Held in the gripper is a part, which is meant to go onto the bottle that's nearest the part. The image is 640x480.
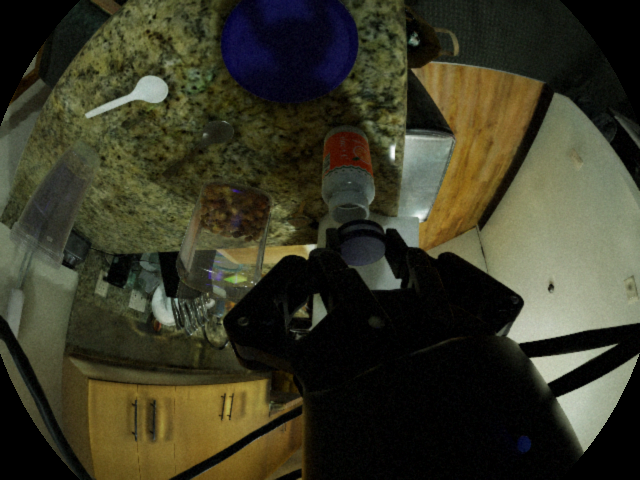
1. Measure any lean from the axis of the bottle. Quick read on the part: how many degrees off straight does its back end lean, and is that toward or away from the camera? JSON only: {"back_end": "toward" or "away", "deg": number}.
{"back_end": "toward", "deg": 10.9}
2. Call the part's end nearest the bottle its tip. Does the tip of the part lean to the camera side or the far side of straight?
It leans to the far side, by 10.9°.
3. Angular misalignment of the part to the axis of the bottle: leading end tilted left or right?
left
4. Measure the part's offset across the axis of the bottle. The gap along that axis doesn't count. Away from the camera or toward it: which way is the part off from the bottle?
toward
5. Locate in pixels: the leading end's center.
(359, 236)
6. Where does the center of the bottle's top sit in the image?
(349, 214)
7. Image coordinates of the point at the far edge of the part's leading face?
(359, 252)
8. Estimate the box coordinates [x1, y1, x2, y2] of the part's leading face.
[333, 218, 384, 252]
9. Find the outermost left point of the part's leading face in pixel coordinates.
(333, 238)
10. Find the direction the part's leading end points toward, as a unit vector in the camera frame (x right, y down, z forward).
[0.01, -0.77, 0.64]
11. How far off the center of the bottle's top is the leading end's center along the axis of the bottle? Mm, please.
28.2 mm
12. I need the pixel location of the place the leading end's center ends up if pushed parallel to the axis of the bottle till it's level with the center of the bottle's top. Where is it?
(357, 207)
